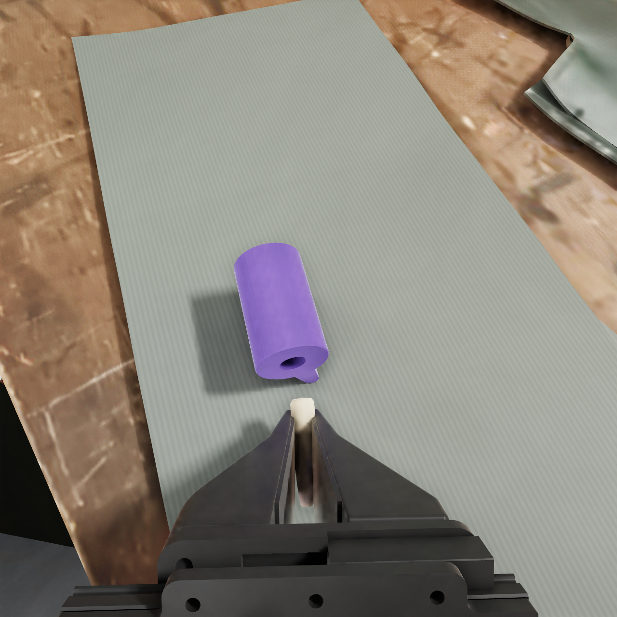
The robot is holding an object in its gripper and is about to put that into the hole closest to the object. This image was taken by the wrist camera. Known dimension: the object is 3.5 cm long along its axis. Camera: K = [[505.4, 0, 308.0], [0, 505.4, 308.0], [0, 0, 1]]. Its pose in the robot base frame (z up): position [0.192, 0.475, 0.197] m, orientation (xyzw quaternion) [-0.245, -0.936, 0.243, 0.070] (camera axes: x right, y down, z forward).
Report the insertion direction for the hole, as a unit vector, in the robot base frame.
[-0.27, -0.96, 0.00]

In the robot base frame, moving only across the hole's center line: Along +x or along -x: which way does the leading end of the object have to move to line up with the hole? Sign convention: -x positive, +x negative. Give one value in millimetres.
-0.1

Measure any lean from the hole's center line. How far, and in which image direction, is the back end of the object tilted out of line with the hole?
11° to the left

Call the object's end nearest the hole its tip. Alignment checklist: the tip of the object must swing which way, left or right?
left

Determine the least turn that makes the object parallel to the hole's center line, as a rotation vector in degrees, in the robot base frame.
[16, -4, 9]

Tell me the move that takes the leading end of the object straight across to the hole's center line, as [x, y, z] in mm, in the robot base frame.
[0.1, 0.0, -0.5]

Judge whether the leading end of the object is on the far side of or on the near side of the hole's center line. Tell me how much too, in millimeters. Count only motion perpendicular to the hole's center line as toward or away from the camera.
near side, 0.5 mm

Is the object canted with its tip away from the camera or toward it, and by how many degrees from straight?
Tip toward the camera, 16°

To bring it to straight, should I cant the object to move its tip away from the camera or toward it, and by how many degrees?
Tip away from the camera, 16°

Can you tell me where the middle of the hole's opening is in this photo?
(292, 363)

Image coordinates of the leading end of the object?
(301, 397)

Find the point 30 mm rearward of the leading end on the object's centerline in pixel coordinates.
(308, 489)

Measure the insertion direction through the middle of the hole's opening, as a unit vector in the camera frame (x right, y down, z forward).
[-0.24, -0.85, 0.47]

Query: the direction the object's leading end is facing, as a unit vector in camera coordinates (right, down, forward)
[-0.07, -0.97, 0.22]

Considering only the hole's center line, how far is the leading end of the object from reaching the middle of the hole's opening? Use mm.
13.2 mm

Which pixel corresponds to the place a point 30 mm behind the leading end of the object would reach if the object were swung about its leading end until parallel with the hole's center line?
(324, 486)

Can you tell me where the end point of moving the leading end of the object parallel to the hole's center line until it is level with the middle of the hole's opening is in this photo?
(293, 362)
